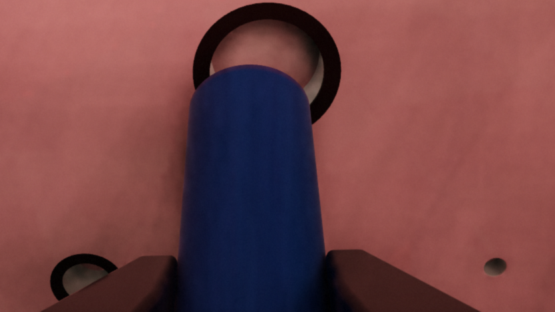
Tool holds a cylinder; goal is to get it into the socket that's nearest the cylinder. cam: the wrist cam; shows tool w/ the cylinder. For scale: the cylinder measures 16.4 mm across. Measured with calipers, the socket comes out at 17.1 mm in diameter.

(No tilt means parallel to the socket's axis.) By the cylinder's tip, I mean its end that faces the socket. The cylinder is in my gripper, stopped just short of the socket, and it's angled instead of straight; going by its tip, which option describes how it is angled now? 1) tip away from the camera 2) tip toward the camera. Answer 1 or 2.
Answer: 2

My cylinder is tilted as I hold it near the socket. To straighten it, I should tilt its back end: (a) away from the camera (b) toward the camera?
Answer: b

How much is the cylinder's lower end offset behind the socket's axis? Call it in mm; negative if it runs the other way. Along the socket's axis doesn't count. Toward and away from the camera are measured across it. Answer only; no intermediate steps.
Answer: 0.0

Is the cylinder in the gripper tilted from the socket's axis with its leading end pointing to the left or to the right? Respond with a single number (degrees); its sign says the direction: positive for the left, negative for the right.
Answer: -1

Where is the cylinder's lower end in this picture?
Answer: (249, 111)

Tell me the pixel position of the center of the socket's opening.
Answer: (266, 74)

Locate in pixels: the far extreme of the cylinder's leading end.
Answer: (252, 155)

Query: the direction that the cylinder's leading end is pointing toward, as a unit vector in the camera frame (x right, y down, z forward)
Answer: [0.00, -0.64, 0.77]

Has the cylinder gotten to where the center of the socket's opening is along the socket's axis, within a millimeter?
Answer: No

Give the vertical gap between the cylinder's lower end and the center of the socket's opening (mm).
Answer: 12.6 mm

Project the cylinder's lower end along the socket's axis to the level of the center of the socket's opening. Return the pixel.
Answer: (248, 75)

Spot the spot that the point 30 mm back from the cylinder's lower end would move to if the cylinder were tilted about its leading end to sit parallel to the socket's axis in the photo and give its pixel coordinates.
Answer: (253, 236)
